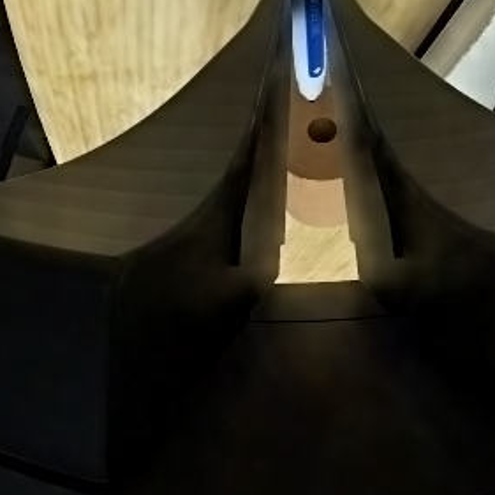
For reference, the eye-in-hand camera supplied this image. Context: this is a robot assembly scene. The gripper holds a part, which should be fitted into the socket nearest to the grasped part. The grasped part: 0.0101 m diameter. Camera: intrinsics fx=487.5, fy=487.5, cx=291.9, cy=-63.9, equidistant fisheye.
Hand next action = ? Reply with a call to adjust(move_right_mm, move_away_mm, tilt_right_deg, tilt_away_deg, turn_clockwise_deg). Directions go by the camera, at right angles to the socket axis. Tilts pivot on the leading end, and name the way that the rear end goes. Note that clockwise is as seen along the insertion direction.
adjust(3.3, -9.5, -1, 10, 0)

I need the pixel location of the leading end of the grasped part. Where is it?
(311, 101)

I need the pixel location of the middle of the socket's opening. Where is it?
(322, 130)

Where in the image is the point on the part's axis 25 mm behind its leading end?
(310, 71)

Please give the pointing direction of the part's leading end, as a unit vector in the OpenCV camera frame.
[0.05, 0.69, 0.72]

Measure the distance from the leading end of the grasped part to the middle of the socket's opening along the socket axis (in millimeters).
6.8

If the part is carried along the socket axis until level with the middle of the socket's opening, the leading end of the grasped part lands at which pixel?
(312, 110)
